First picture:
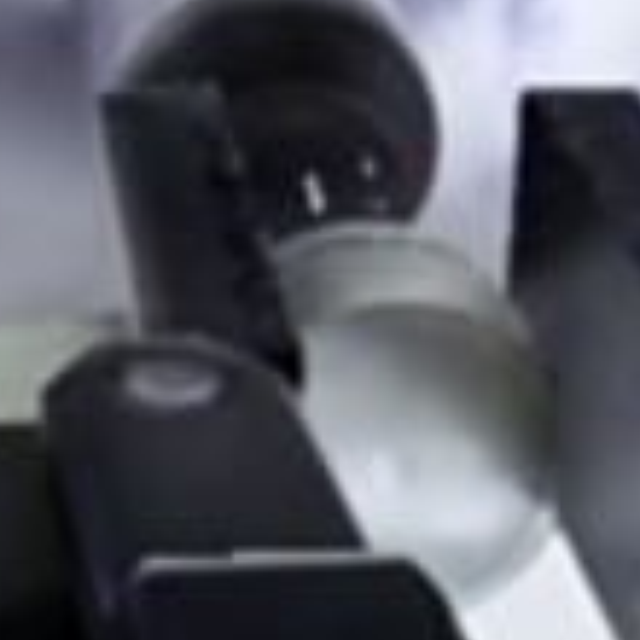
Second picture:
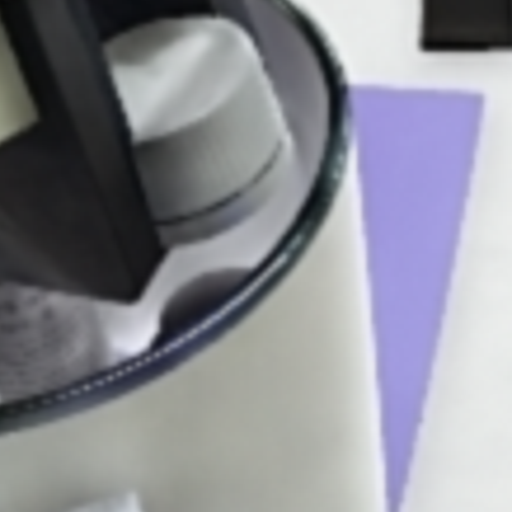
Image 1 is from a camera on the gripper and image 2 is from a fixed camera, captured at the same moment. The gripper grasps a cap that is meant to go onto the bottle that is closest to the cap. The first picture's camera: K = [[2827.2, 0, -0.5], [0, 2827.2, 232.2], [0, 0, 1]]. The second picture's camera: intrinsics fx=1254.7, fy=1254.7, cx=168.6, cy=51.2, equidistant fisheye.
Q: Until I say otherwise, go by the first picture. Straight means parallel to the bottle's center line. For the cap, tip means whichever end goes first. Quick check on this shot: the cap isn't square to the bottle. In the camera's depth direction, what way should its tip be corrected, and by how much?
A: Toward the camera, 10°
